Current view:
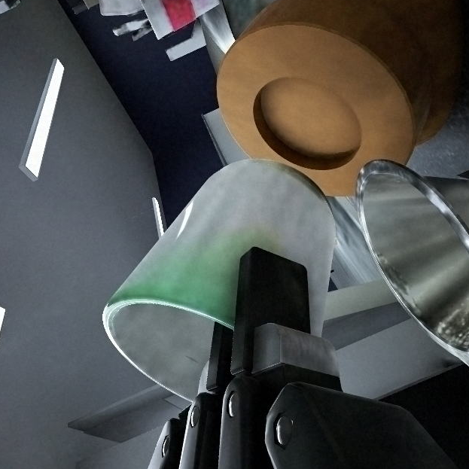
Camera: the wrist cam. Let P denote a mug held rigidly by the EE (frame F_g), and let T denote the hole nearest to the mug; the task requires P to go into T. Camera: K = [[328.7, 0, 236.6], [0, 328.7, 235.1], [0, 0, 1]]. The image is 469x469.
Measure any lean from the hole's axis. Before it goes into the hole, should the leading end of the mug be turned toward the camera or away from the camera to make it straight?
toward
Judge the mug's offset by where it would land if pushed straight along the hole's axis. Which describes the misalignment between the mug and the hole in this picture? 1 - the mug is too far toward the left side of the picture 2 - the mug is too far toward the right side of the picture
2
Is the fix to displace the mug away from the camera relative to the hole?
Yes
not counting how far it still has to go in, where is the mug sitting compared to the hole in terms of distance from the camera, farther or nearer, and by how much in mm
nearer, 19 mm
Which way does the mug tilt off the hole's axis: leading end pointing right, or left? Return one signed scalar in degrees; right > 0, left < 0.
-3
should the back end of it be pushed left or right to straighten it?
left
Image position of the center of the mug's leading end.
(266, 216)
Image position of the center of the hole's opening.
(303, 129)
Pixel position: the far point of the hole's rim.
(286, 159)
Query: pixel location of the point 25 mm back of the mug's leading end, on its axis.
(252, 247)
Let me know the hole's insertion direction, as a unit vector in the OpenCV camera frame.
[0.49, -0.79, 0.36]
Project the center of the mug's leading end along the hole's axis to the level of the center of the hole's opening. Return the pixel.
(325, 117)
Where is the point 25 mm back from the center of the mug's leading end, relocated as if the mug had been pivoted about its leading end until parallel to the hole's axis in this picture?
(244, 253)
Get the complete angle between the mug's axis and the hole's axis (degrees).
23
